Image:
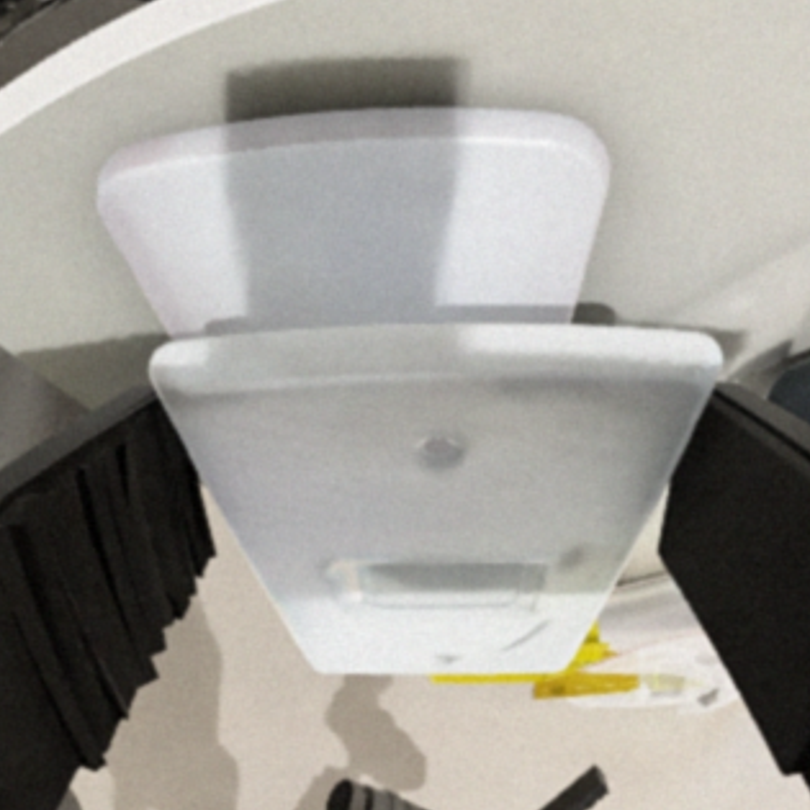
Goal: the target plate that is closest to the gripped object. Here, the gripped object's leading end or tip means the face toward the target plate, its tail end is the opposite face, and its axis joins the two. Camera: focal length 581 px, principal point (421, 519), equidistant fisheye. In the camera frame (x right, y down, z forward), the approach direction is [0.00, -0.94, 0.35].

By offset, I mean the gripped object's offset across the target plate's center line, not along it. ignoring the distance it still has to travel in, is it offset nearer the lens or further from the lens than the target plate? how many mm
further from the lens, 10.7 mm
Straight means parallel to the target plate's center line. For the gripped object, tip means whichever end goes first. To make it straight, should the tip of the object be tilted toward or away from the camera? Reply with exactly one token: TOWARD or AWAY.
TOWARD
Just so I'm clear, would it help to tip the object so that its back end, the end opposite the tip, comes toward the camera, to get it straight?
No
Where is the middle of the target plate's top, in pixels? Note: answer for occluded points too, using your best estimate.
(373, 400)
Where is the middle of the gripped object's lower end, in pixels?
(439, 560)
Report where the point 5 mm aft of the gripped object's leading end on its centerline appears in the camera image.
(439, 584)
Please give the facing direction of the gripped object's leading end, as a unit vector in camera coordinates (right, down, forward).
[0.00, -0.84, 0.55]
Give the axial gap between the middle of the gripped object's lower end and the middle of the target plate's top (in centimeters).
2.81 cm
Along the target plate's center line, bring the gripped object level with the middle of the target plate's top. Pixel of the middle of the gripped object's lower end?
(438, 429)
